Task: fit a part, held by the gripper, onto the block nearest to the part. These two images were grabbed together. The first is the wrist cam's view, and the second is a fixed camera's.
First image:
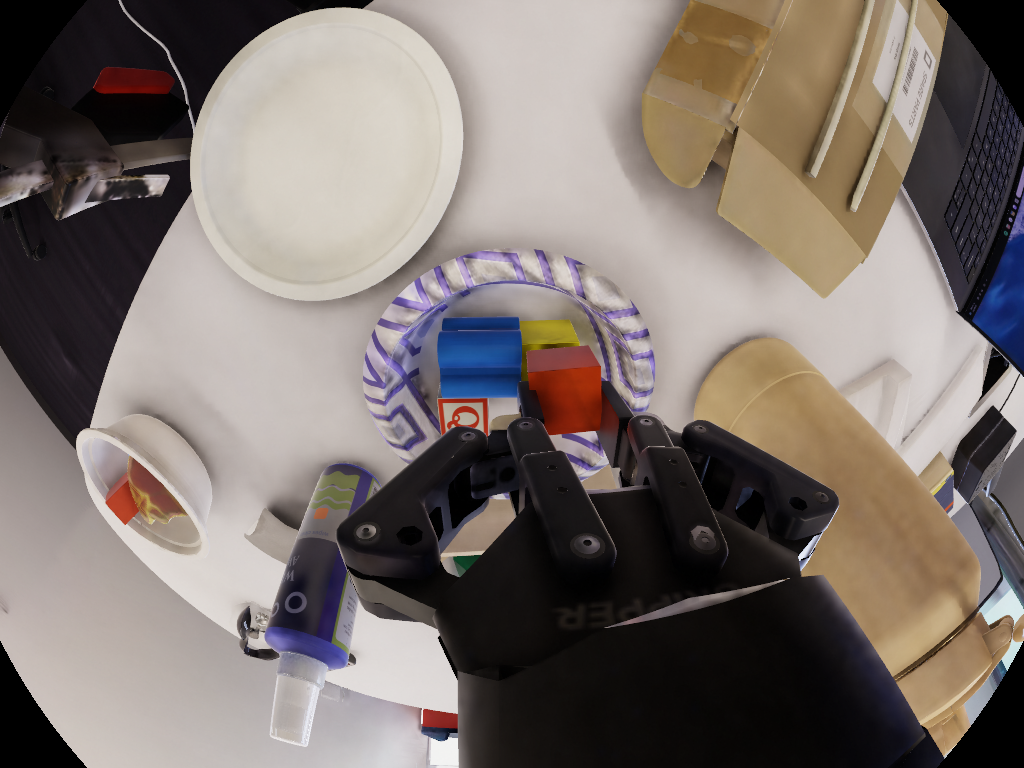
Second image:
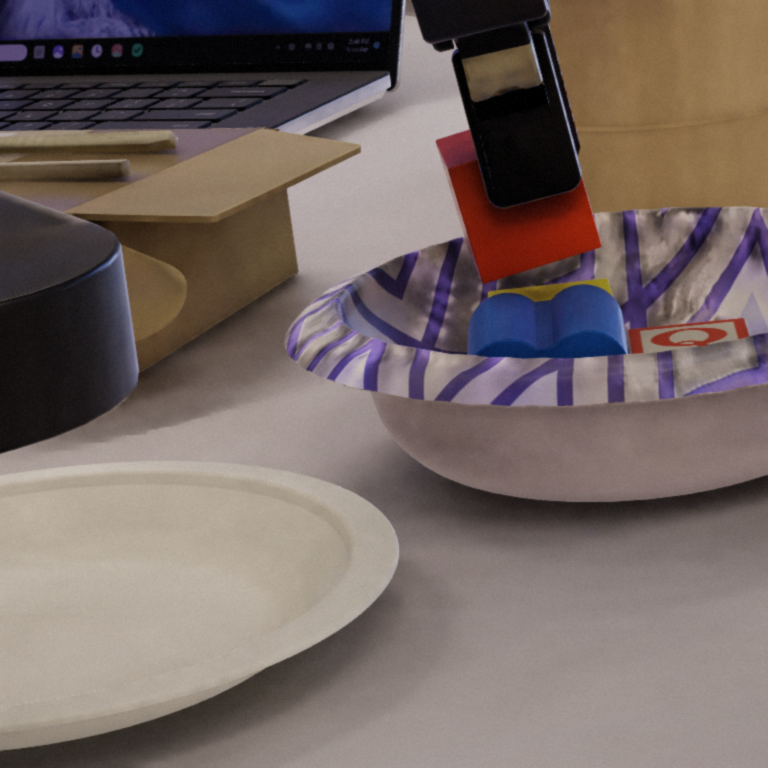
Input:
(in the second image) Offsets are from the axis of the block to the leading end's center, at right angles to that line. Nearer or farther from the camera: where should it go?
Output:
nearer
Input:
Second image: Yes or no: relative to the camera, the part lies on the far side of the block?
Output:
Yes
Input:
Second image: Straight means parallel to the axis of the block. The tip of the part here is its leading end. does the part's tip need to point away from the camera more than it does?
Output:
no
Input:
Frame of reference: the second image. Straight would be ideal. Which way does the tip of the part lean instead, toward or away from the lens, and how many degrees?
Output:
Away from the lens, 3°
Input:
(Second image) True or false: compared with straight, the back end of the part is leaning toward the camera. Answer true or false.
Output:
true
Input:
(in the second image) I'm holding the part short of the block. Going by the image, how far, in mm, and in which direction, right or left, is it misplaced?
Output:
2.6 mm, left
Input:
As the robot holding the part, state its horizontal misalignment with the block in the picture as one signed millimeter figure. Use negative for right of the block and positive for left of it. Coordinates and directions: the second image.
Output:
+2.6 mm
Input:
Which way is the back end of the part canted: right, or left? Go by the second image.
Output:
It's canted left.
